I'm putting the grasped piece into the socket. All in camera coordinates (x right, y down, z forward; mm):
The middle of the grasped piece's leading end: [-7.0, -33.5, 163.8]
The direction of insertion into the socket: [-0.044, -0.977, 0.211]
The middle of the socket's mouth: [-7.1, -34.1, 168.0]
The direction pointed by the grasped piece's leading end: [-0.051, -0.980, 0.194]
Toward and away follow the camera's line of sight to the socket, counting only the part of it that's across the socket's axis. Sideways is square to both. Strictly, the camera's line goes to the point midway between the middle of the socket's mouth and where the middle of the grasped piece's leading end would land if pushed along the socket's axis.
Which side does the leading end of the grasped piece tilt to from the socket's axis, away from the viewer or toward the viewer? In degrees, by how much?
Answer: 1.0° toward
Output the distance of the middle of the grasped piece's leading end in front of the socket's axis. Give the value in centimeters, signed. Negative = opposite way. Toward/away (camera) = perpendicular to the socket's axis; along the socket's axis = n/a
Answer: 0.40
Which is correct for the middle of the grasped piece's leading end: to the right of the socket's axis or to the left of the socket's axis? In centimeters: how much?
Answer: 0.00 cm
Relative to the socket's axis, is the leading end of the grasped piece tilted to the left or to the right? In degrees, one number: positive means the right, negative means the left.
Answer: -0.4
